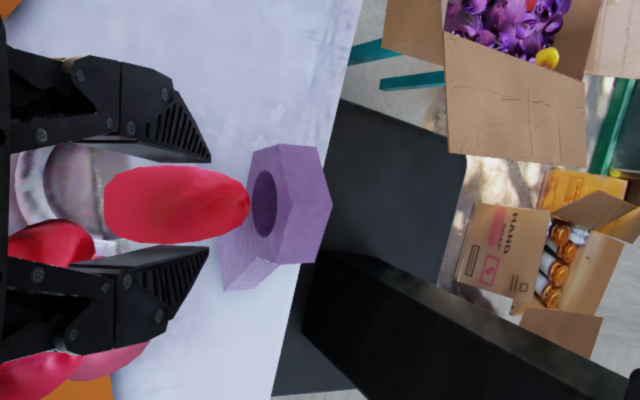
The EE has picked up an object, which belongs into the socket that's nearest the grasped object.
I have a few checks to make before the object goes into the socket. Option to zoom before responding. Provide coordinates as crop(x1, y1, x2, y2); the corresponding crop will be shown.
crop(60, 120, 310, 370)
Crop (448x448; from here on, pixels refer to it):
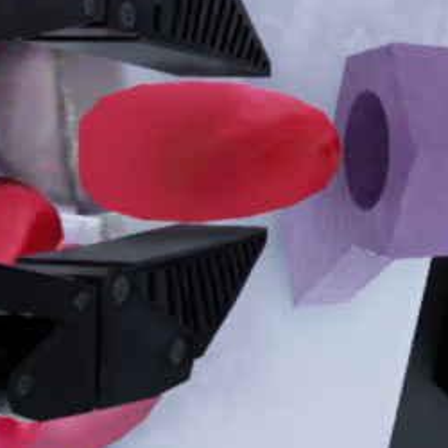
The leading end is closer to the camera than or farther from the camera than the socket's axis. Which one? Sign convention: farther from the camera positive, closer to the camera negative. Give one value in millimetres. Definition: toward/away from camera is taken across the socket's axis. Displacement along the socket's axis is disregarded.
11.3
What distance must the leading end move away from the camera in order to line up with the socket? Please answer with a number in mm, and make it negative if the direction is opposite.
-11.3
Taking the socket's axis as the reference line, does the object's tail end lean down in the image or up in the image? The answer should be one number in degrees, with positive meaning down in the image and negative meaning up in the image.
1.2
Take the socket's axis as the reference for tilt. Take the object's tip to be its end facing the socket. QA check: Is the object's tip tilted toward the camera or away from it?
The tip is tilted 5.6° toward the camera.
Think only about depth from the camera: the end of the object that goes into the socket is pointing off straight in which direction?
Toward the camera
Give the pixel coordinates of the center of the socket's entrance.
x=365, y=150
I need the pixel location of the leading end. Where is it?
x=337, y=150
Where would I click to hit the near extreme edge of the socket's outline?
x=389, y=150
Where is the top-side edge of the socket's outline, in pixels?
x=366, y=89
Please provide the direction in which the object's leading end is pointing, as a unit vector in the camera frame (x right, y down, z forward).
[0.91, 0.00, 0.41]
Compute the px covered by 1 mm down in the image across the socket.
3.5
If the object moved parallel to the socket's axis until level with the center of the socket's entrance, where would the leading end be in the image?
x=351, y=150
